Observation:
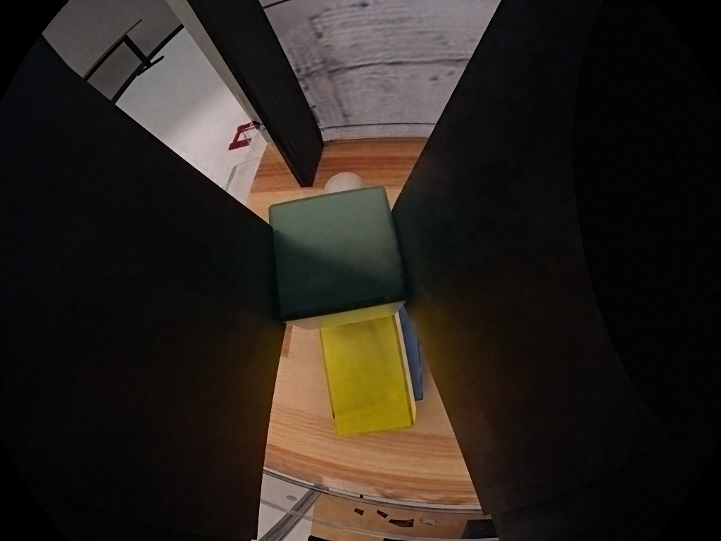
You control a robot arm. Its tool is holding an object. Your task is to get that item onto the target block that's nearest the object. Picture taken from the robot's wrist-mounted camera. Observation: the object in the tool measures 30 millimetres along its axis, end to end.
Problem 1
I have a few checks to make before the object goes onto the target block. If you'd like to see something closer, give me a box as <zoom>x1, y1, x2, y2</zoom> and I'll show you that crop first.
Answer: <zoom>160, 90, 610, 540</zoom>
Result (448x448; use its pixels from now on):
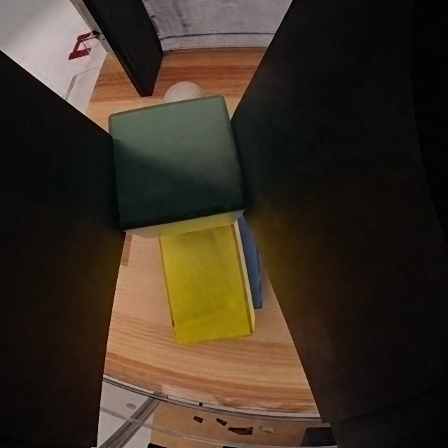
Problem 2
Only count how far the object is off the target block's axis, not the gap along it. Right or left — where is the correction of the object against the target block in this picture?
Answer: Right
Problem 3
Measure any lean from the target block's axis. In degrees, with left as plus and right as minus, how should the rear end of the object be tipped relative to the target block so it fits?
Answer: +11.4°
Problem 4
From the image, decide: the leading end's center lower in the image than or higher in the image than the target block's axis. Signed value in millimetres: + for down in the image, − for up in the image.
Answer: -24
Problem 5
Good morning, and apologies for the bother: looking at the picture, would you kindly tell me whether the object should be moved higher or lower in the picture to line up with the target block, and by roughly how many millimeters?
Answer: Lower, by 24 mm
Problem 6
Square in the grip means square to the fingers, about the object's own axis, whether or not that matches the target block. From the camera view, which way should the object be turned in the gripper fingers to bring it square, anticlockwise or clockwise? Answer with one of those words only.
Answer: clockwise
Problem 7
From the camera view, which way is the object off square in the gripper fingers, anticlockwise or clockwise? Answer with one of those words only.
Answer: anticlockwise
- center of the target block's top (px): (199,262)
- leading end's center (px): (183,188)
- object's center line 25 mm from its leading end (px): (175,163)
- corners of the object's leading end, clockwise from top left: (134,154), (218,140), (236,223), (145,239)
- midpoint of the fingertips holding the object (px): (173,157)
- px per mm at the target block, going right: 2.7
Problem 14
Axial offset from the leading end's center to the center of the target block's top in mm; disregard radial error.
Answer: Hard to tell when looking along the axis: roughly 10 to 21 mm. A look from the side would help.
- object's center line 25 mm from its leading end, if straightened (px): (155,161)
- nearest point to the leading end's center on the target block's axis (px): (190,263)
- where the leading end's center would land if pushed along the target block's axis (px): (193,197)
